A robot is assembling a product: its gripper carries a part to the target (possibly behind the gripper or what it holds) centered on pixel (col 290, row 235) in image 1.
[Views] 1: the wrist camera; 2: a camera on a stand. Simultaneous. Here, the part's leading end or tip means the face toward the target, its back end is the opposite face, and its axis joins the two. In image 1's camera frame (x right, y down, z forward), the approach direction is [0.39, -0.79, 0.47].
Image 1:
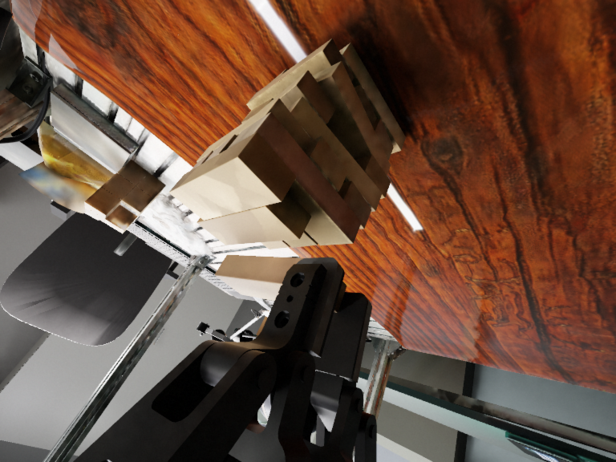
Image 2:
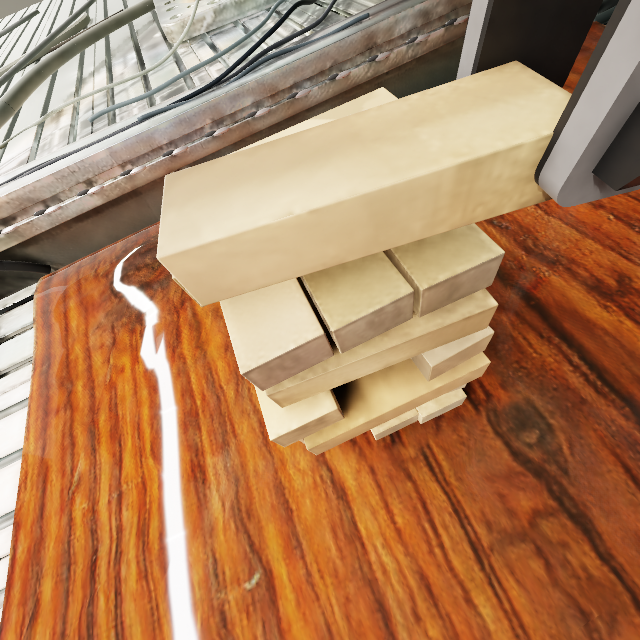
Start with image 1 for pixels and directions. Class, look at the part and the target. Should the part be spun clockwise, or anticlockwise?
anticlockwise
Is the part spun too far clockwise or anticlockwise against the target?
clockwise
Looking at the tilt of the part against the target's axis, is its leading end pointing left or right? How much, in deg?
Left, 1 deg
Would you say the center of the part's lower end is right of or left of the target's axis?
Right
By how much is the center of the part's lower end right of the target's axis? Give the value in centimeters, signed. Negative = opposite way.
0.39
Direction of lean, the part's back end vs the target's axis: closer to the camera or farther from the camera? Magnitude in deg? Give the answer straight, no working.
Closer, 1 deg
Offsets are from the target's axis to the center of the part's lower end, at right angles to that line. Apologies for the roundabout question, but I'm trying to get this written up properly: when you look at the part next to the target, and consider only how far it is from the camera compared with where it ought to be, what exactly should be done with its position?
Move it farther from the camera
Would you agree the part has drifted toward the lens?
Yes
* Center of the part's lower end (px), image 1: (280, 268)
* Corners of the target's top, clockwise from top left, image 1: (264, 223), (292, 220), (318, 247), (289, 247)
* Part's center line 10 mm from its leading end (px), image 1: (273, 284)
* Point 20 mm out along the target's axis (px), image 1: (276, 262)
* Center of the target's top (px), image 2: (351, 280)
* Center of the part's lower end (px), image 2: (359, 215)
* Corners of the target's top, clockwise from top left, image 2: (298, 266), (376, 235), (414, 296), (323, 332)
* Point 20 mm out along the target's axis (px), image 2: (340, 227)
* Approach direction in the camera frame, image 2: [0.22, 0.50, 0.84]
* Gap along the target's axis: 2.25 cm
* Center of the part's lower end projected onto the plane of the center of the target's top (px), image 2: (368, 278)
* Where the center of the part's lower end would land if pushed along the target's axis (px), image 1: (297, 236)
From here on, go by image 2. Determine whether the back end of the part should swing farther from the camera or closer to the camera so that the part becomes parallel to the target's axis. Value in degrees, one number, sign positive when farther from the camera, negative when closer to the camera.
0
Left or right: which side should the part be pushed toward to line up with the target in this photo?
left
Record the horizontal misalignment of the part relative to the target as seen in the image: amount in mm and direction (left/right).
4.7 mm right
